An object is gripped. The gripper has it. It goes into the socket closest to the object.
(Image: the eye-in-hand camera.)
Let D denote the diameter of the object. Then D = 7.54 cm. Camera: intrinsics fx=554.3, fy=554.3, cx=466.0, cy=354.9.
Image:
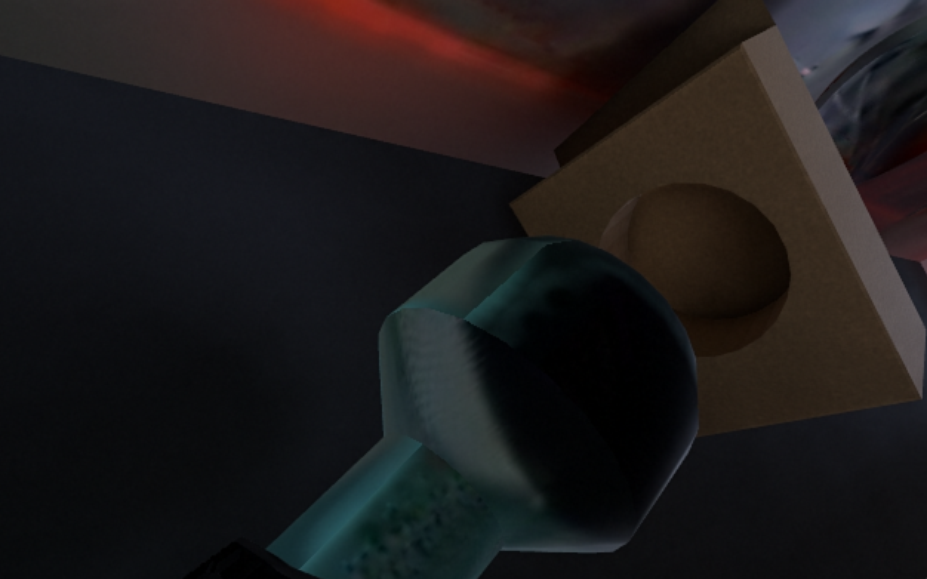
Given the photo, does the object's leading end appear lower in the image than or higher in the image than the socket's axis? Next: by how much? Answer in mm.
29 mm higher

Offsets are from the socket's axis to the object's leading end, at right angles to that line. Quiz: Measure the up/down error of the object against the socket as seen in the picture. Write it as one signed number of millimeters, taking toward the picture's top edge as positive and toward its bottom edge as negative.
+29 mm

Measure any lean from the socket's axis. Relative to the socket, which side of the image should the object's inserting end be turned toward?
Left

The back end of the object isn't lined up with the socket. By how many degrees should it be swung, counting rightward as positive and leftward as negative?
+6.1°

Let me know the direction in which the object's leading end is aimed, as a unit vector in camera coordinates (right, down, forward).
[0.64, -0.61, 0.47]

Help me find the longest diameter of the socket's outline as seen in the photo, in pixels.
196

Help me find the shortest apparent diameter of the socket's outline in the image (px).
173

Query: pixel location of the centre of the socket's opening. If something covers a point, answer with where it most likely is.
x=684, y=276

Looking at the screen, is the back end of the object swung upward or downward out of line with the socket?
downward

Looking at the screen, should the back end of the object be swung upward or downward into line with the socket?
upward

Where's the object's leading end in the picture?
x=582, y=339

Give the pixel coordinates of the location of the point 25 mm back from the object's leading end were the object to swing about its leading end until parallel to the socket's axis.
x=537, y=387

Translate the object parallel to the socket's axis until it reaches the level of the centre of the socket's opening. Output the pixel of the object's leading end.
x=698, y=211

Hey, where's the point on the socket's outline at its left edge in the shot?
x=597, y=252

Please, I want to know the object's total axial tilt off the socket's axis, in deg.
13.4
